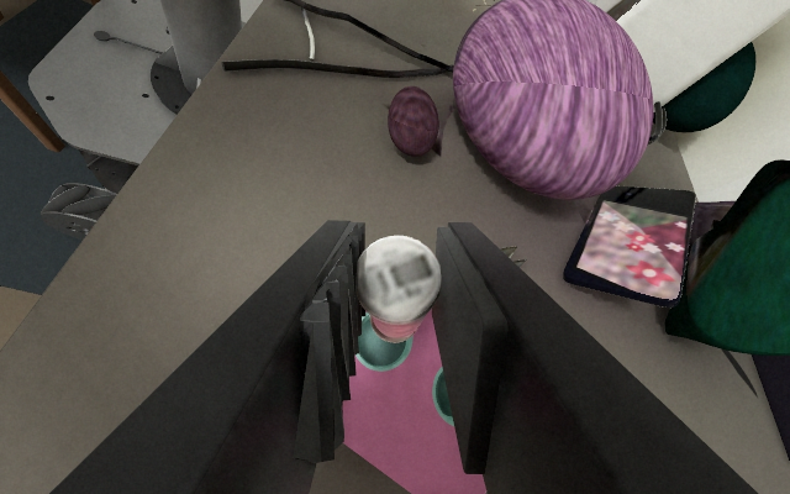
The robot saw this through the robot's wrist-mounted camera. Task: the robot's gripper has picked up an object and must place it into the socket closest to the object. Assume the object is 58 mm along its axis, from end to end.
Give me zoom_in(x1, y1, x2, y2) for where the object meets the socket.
zoom_in(320, 230, 490, 400)
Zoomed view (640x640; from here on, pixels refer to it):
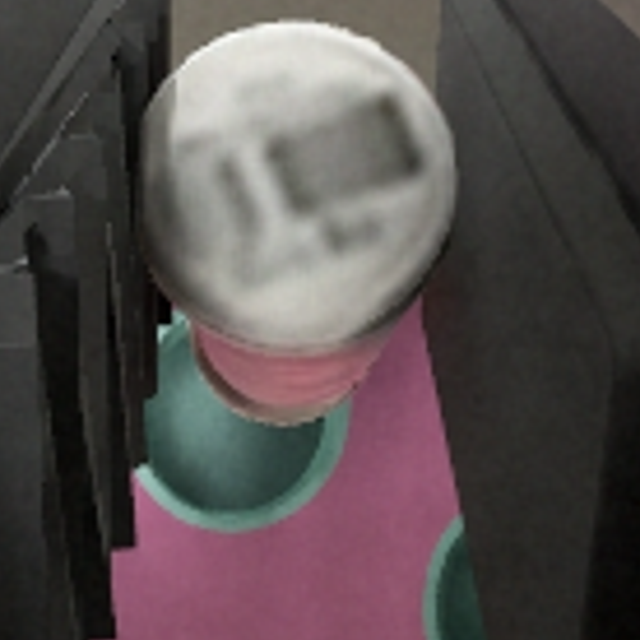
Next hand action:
Tilt the object's rear end 3° right, pivoting on its leading end. Shift the object 5.1 mm left and 8.3 mm down in the image. Then push it straight in.
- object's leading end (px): (286, 323)
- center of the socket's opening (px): (236, 406)
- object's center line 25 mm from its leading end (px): (289, 277)
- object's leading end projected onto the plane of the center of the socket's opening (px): (282, 329)
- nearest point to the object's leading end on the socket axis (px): (237, 402)
